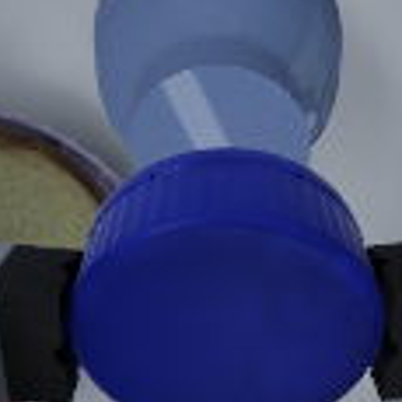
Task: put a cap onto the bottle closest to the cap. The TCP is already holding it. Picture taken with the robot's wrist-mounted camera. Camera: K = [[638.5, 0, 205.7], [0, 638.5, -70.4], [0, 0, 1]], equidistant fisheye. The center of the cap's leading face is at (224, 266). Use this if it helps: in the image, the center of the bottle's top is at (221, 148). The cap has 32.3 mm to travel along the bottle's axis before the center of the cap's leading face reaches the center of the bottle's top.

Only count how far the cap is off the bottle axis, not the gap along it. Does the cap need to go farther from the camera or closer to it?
Closer to the camera, by 3.8 mm.
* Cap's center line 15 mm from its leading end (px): (225, 331)
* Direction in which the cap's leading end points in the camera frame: [0.02, -0.09, 1.00]
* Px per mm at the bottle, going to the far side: 4.6
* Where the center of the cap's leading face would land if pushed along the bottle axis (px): (221, 165)
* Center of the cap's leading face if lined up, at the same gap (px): (225, 246)
